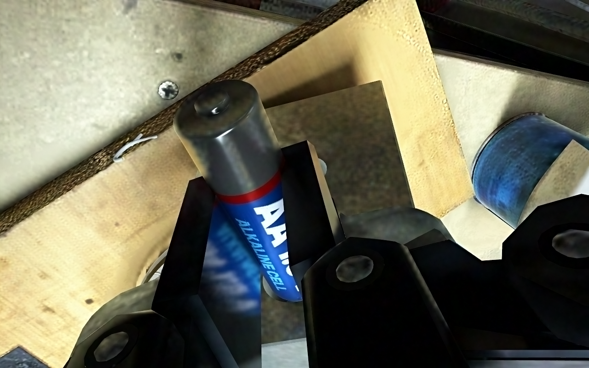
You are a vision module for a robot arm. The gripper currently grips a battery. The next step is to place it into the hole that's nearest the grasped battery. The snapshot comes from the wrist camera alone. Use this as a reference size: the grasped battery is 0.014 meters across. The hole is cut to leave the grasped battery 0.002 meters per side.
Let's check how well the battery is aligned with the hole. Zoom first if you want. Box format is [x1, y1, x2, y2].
[170, 28, 510, 368]
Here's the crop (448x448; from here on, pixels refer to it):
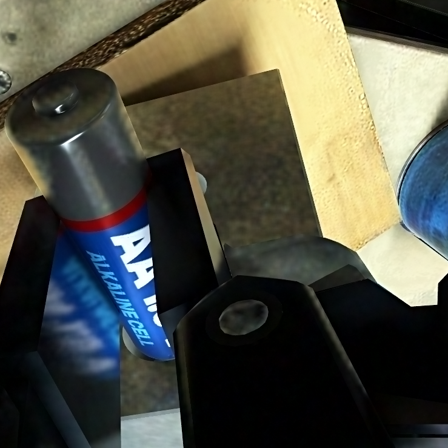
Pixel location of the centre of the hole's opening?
(167, 322)
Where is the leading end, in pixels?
(170, 324)
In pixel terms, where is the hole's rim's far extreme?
(154, 291)
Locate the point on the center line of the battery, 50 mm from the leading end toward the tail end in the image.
(54, 95)
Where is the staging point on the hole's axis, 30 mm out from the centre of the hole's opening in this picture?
(115, 203)
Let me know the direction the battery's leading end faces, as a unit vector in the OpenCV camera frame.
[0.27, 0.66, 0.70]
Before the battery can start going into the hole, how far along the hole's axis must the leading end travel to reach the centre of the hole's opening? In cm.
0.83 cm
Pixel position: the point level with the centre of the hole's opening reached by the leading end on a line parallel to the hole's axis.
(183, 354)
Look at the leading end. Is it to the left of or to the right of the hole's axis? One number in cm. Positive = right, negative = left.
+0.03
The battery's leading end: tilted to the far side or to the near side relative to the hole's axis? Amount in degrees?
Far side, 8 degrees
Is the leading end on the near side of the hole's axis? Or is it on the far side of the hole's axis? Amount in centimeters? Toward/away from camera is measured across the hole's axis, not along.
Near side, 0.87 cm
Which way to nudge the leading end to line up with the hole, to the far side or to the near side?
Far side
